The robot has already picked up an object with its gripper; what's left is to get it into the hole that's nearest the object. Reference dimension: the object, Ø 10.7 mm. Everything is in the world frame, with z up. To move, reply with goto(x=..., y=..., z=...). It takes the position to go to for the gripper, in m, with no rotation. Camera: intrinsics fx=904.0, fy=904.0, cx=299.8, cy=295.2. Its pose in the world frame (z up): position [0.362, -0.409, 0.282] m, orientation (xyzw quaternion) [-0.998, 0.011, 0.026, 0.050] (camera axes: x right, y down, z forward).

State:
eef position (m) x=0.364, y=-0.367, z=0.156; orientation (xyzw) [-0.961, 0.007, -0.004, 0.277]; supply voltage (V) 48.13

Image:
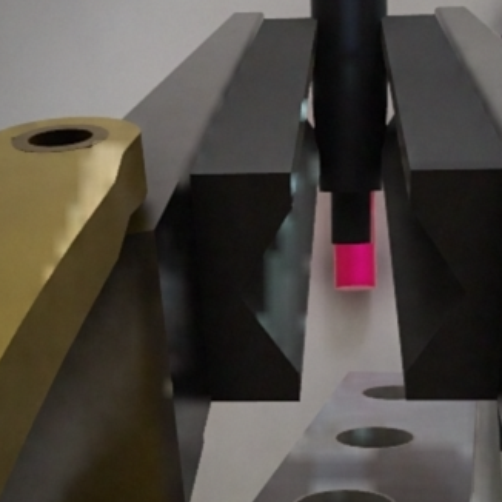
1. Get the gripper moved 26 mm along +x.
goto(x=0.390, y=-0.367, z=0.156)
